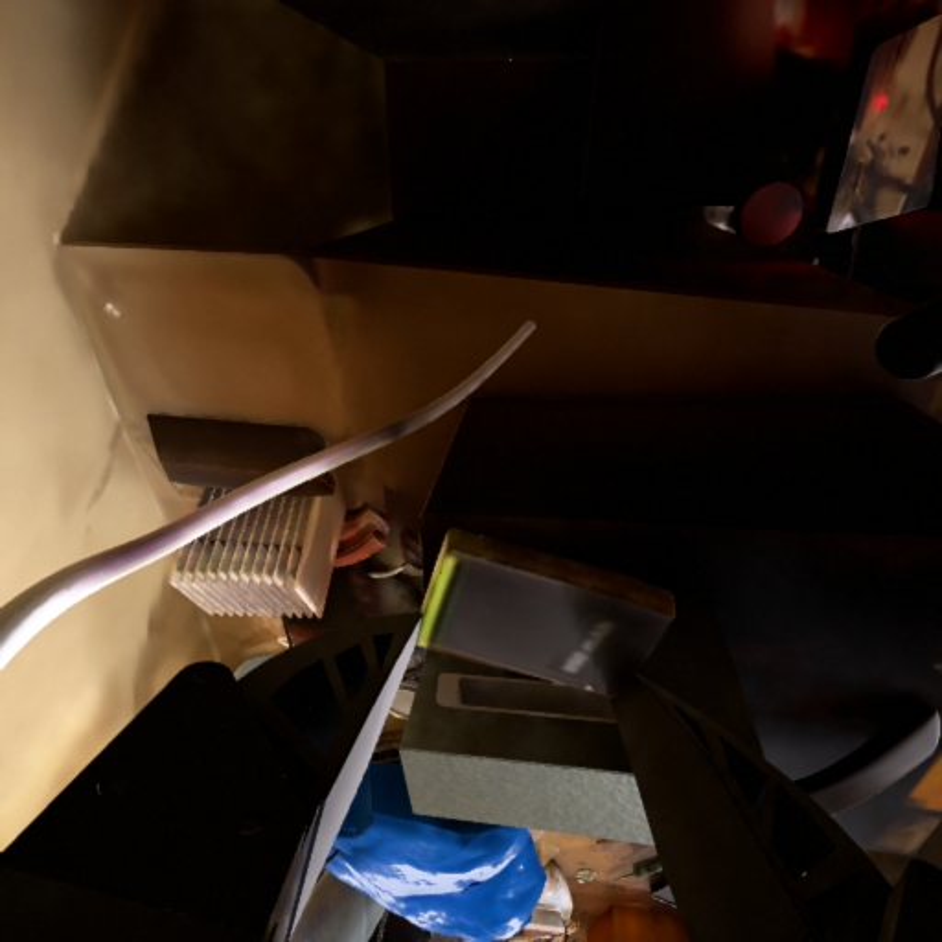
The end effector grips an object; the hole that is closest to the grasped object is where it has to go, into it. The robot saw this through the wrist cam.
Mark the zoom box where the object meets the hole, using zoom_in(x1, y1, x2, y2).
zoom_in(250, 410, 730, 890)
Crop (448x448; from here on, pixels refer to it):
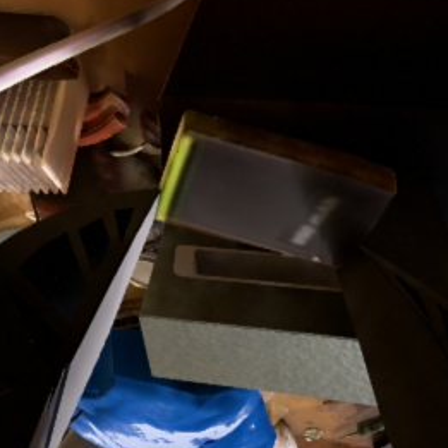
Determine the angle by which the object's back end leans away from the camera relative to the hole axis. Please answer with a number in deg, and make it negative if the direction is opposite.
-4
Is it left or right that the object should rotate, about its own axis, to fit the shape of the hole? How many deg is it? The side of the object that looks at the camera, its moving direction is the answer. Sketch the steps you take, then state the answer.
Across its leading end, its midline runs from (162, 216) to (336, 259)
Matched to the hole, that would run from (163, 215) to (336, 260)
So it's rolled about 1° right
So: left, 1°
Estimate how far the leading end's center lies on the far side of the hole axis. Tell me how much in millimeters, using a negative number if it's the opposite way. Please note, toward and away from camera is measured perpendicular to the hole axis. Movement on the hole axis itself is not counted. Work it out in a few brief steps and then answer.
Leading end at (249, 237), hole at (278, 269)
Gap along the axis ≈ 34.4 mm
Pushed straight in, it lands at (251, 309)
Its miss has a component of 42.0 px closer to the camera
Scale that way ≈ 2.7 px/mm
Offset = 42.0 / 2.7 = 15.6 mm
So: -15.6
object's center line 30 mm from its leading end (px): (277, 167)
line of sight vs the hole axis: 37°
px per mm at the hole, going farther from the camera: 2.5
